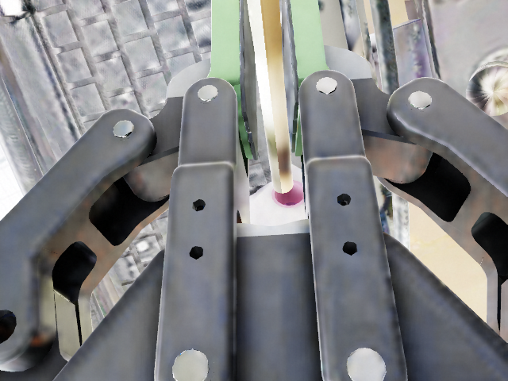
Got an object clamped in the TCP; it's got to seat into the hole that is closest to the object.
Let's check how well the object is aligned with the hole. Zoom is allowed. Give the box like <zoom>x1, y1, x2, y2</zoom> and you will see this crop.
<zoom>250, 120, 350, 220</zoom>
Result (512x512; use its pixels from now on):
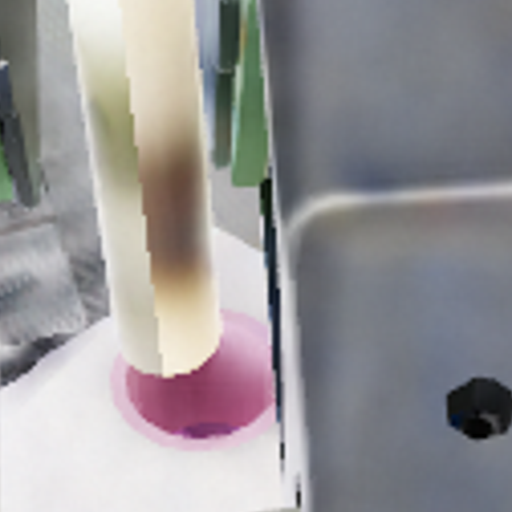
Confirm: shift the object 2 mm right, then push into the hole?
No. Swing the object's tail end 4° farther from the camera, pivoting on its leading end. Then make that move, and slide it straight in.
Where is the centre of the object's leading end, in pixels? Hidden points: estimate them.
[168, 333]
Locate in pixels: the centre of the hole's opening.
[202, 377]
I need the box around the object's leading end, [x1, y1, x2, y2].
[115, 290, 221, 376]
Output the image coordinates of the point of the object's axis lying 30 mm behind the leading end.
[142, 92]
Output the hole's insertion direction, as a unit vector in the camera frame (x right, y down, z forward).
[0.12, 0.63, 0.77]
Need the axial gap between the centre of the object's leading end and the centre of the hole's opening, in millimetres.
6 mm
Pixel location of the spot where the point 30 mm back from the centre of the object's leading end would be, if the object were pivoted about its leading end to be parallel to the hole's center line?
[141, 74]
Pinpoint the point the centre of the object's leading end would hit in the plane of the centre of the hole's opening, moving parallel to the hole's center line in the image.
[173, 379]
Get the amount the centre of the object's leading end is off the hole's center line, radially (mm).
2 mm
